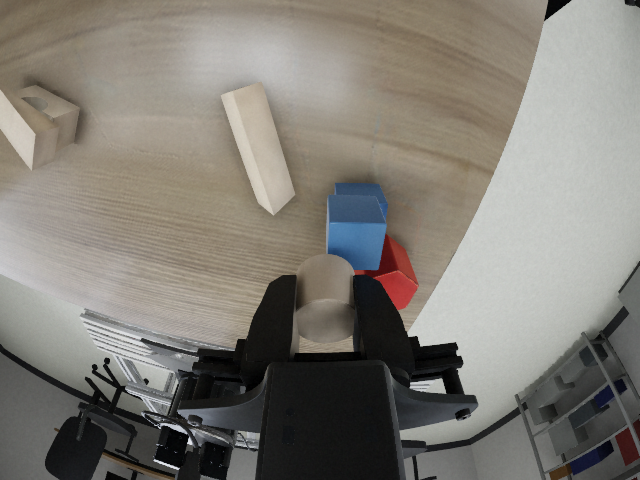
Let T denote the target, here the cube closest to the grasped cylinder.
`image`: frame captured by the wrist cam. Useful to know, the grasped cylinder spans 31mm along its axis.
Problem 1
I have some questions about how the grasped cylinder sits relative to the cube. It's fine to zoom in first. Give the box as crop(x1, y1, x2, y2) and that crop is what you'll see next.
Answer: crop(210, 170, 420, 380)
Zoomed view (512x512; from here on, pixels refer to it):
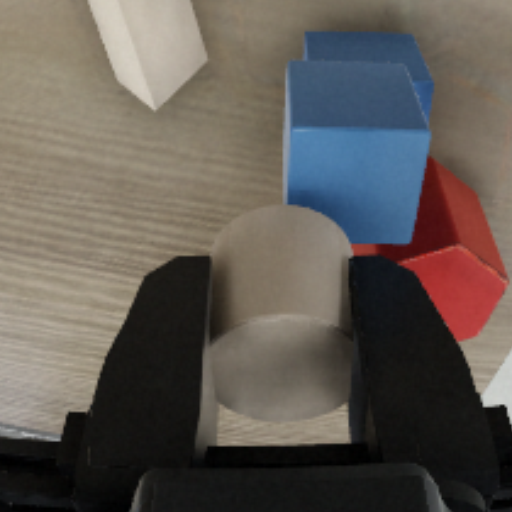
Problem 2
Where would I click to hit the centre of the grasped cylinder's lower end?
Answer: [281, 260]
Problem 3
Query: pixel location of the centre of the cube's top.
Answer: [355, 190]
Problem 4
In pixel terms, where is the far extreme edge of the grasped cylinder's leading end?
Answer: [288, 310]
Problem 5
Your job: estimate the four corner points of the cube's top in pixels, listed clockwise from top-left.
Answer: [289, 126], [433, 131], [411, 246], [283, 244]
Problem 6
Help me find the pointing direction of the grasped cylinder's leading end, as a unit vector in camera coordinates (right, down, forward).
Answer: [0.00, -0.55, 0.84]
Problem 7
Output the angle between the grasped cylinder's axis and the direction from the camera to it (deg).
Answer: 41
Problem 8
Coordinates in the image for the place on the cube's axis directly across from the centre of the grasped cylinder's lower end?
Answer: [357, 204]
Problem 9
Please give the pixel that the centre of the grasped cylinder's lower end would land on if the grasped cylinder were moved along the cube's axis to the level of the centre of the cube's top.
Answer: [281, 245]
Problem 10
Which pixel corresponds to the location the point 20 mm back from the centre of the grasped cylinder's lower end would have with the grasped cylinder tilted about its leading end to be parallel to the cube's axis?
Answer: [283, 332]
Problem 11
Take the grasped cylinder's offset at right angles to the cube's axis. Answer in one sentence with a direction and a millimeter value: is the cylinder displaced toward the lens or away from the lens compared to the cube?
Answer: It is displaced 12.6 mm away from the lens.
